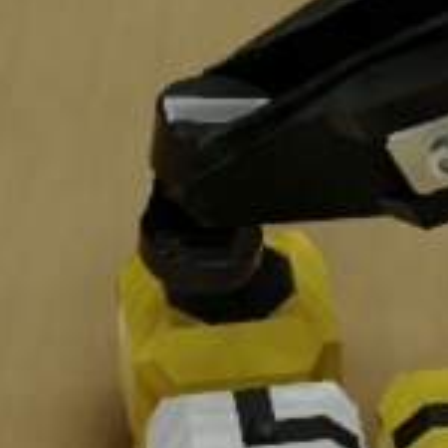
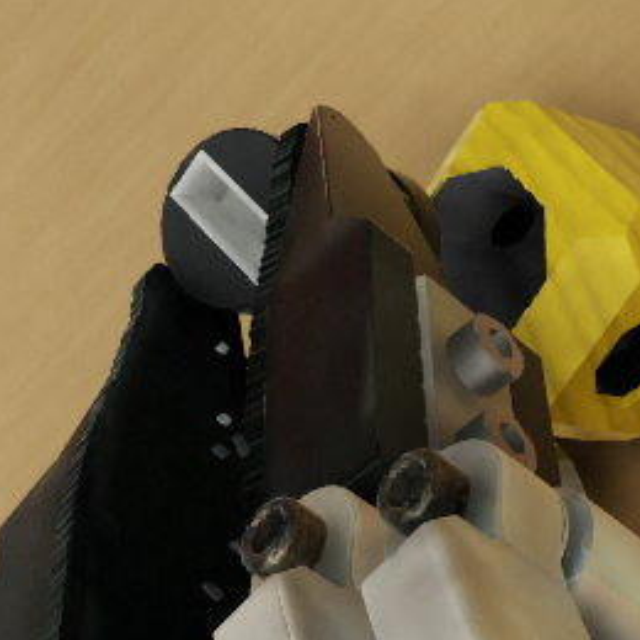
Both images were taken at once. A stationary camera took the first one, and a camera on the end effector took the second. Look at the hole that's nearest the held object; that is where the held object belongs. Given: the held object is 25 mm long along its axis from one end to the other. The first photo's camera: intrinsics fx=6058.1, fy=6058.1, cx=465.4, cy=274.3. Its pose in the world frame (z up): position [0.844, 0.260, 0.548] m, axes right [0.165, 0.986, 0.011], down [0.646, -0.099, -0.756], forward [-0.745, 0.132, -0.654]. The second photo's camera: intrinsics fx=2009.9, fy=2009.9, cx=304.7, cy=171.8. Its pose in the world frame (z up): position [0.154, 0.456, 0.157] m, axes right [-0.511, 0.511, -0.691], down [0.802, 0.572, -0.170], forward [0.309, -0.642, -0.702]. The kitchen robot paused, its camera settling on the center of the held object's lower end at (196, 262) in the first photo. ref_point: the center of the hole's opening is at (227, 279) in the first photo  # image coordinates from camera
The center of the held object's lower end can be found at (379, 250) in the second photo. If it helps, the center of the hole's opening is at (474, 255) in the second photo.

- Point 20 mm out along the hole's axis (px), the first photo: (225, 168)
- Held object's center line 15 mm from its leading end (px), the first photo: (209, 172)
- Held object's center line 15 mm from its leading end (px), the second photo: (295, 232)
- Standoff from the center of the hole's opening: 7 mm
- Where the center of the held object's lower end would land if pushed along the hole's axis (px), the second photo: (426, 260)
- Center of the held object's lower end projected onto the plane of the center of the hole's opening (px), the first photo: (197, 303)
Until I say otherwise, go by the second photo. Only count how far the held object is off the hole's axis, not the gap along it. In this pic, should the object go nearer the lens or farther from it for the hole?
Nearer
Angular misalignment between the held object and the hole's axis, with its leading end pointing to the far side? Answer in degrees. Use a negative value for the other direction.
10
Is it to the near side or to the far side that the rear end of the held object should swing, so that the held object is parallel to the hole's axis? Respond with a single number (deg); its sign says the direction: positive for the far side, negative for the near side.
10
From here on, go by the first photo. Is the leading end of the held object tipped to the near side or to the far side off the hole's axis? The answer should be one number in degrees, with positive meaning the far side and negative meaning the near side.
-6
